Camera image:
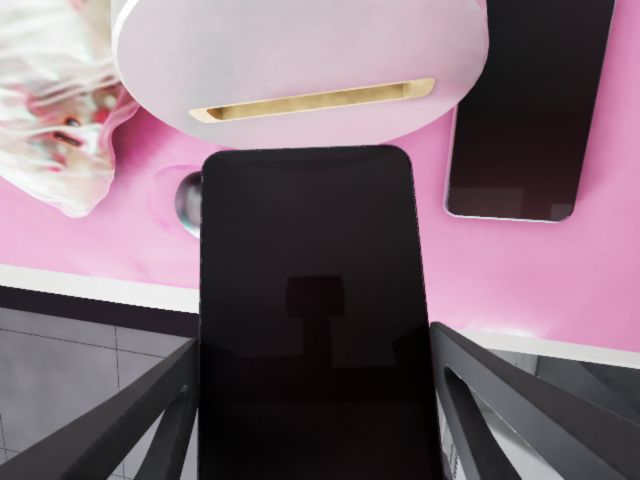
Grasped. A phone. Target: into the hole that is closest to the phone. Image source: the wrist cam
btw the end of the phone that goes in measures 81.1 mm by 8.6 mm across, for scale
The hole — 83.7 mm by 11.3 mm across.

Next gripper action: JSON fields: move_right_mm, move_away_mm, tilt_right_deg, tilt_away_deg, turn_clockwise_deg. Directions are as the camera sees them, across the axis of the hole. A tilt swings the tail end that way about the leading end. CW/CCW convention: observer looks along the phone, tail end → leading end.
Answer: {"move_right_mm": 0.2, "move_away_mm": 3.0, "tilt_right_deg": 0, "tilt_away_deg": 7, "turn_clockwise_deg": -11}
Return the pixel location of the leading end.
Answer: (307,149)
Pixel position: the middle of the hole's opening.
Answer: (305,103)
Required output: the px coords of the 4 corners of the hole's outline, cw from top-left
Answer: (203,109), (414,81), (410,96), (217,120)
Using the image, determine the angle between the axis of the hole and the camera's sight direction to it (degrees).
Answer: 63°
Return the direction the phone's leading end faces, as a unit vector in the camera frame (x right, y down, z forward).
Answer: [-0.05, -0.99, 0.16]
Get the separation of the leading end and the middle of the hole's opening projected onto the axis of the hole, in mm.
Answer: 20.3 mm
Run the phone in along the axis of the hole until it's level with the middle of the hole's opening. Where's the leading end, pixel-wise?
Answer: (305,99)
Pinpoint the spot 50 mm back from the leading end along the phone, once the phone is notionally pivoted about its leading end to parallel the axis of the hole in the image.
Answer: (312,276)
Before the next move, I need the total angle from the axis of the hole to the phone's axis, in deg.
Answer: 7°
